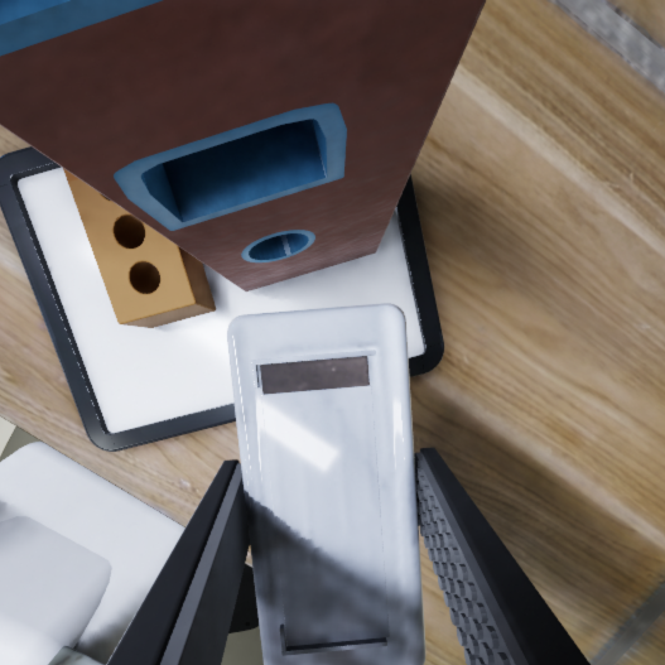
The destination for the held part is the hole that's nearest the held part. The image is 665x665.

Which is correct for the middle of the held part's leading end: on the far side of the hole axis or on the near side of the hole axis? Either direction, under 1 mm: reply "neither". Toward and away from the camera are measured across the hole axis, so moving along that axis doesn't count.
Near side

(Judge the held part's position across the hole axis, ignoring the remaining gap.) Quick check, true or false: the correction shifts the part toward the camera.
False

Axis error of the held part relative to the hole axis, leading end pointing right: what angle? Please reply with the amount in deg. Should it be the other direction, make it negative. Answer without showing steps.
11

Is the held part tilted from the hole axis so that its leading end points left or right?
Right

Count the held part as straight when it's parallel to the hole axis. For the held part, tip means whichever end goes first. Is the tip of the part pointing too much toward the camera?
No
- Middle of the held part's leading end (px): (315, 311)
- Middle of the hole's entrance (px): (241, 176)
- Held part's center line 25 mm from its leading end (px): (323, 393)
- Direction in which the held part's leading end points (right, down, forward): [-0.09, -0.99, -0.10]
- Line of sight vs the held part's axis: 79°
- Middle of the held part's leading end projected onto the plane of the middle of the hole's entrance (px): (269, 151)
